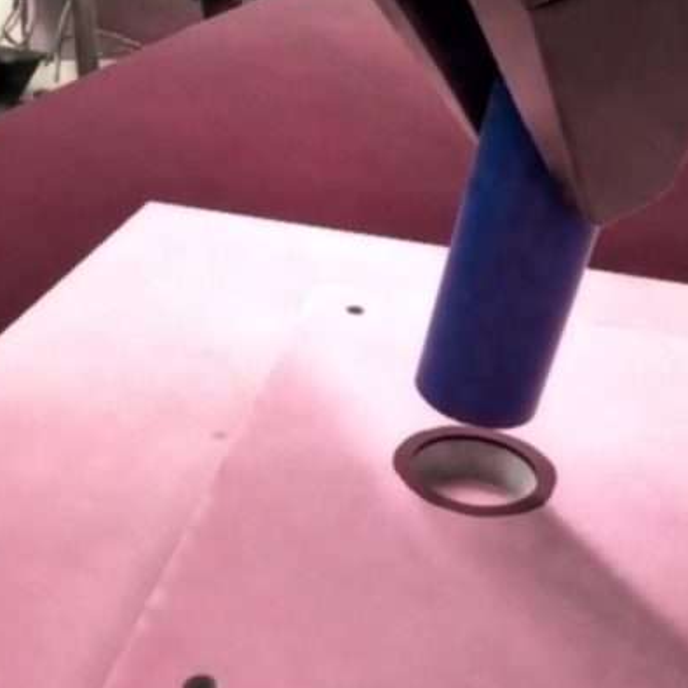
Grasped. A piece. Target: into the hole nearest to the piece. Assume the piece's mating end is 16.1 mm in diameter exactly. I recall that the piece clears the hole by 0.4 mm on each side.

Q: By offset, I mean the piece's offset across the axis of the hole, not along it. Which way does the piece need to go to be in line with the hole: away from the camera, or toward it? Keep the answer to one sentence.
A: It needs to go away from the camera.
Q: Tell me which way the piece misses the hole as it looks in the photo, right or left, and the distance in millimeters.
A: Left, 1.6 millimeters
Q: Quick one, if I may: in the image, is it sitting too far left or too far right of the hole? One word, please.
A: left
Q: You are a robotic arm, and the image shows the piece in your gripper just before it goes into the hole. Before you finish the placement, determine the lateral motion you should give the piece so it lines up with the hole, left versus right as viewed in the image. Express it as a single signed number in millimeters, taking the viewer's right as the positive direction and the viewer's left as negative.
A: +1.6 mm
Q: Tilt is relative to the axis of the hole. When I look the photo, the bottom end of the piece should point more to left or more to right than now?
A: right
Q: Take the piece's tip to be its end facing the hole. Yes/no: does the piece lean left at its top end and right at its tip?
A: no
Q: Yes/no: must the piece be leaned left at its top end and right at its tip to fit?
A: yes
